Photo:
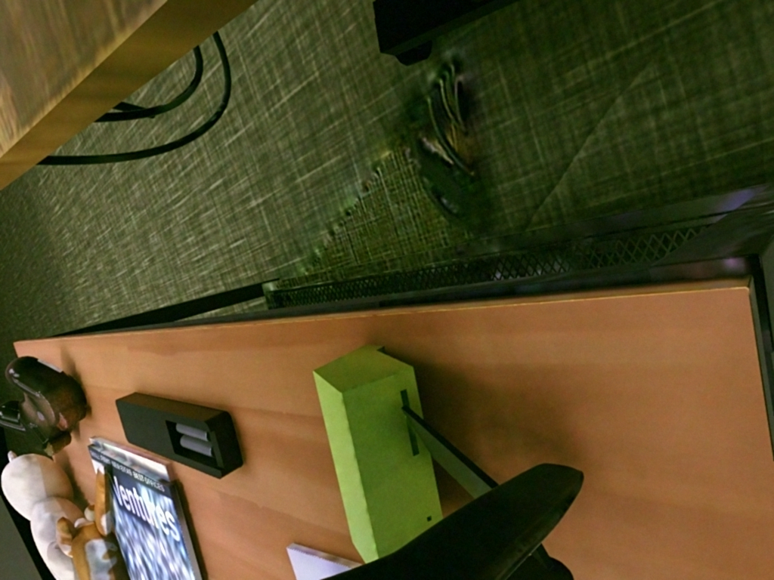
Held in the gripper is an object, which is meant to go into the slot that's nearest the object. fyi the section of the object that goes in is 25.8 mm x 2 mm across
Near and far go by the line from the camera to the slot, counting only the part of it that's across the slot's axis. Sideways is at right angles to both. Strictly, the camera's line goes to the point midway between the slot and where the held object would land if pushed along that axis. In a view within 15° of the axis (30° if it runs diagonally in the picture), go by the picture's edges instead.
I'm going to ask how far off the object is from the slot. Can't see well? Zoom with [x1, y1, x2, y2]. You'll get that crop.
[360, 390, 530, 560]
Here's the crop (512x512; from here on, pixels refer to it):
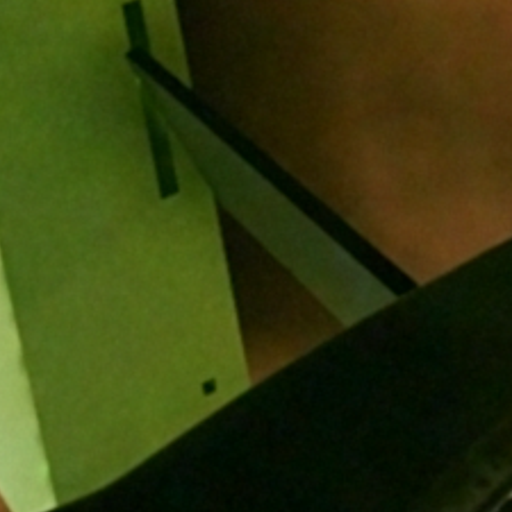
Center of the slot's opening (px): (150, 99)
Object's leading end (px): (175, 121)
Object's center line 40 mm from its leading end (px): (346, 279)
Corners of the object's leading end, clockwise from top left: (119, 50), (132, 39), (228, 189), (216, 199)
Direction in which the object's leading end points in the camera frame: [-0.36, -0.11, 0.93]
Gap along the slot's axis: 2 mm
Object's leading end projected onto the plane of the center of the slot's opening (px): (167, 115)
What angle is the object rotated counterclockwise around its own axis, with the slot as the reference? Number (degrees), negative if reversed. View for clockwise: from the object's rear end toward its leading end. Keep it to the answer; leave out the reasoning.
+21
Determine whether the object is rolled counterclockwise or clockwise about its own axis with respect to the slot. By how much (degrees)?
Counterclockwise, 21°
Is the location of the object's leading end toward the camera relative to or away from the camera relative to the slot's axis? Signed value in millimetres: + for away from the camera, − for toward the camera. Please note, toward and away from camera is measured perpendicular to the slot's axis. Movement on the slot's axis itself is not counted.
+3
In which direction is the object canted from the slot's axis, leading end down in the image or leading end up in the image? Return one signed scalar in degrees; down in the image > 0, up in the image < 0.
-4
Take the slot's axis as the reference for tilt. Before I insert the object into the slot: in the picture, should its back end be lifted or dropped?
Lifted
